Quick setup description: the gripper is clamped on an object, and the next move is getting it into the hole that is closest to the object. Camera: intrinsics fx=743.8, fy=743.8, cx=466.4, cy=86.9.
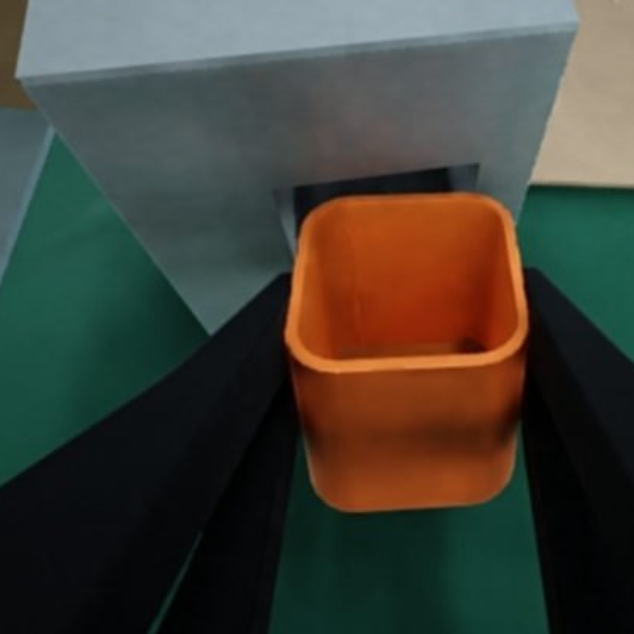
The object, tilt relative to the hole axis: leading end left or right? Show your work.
Leading end at x=409, y=270
30 mm back along its center line: x=411, y=433
If it were straight, that would be at x=437, y=462
The difference has a component of 22.0 px left
At about 7.04 px/mm, that's 22.0 / 7.04 = 3.1 mm
Its rear end leans asin(3.1 / 30) = 6° that way, so its leading end points right
Final answer: Right

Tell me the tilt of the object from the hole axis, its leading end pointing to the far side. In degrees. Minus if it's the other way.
24

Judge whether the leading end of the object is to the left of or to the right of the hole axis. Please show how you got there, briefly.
Leading end at x=409, y=270, hole at x=380, y=222
Gap along the axis ≈ 9.5 mm
Pushed straight in, it lands at x=402, y=219
Its miss has a component of 21.9 px right
Scale that way ≈ 5.68 px/mm
Offset = 21.9 / 5.68 = 3.9 mm
Final answer: Right

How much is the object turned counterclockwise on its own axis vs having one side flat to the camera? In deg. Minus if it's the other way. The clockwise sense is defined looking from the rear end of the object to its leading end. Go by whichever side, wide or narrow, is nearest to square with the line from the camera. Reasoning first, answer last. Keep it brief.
Across its leading end, its midline runs from x=332, y=273 to x=485, y=267
Square to the camera, that would run from x=332, y=272 to x=485, y=267
So it's rolled about 1° counterclockwise
Final answer: 1

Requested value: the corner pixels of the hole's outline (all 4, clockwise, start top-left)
x=270, y=189, x=480, y=162, x=464, y=248, x=298, y=272

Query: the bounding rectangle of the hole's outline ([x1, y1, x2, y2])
[270, 162, 480, 272]

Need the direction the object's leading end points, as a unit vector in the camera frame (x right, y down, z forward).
[-0.07, -0.54, 0.84]

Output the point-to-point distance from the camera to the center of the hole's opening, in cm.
13.5 cm
